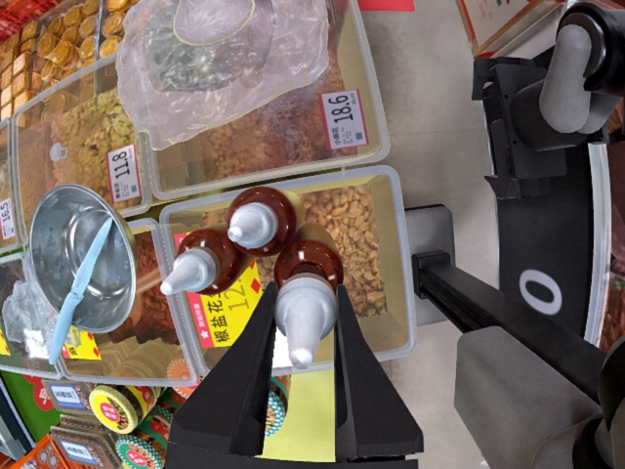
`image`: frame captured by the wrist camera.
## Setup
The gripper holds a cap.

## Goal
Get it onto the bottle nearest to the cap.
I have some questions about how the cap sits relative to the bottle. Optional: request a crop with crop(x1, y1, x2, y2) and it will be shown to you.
crop(240, 220, 430, 410)
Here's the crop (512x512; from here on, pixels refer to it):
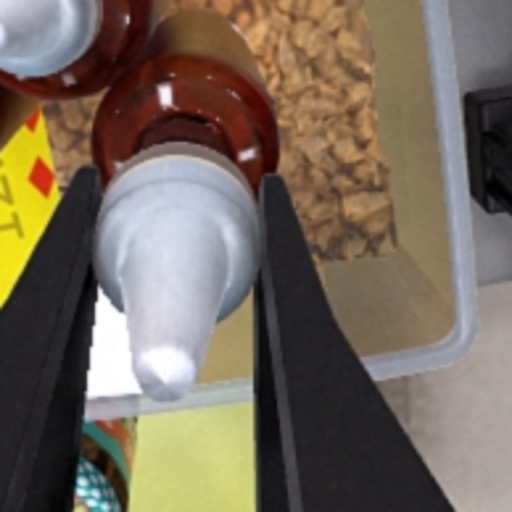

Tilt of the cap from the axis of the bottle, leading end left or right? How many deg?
1° left

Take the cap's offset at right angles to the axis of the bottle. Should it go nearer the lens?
No

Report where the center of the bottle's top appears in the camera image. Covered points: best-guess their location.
(180, 183)

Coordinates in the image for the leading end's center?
(179, 216)

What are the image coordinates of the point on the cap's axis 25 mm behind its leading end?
(175, 270)

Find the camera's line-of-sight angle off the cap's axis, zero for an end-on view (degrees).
20

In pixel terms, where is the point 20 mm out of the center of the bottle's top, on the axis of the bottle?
(176, 211)

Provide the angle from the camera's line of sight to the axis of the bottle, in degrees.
17

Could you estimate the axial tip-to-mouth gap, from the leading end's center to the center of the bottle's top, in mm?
38

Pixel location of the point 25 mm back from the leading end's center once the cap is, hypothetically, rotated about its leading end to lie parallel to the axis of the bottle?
(172, 268)

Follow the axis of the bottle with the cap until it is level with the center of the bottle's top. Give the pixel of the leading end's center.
(186, 160)
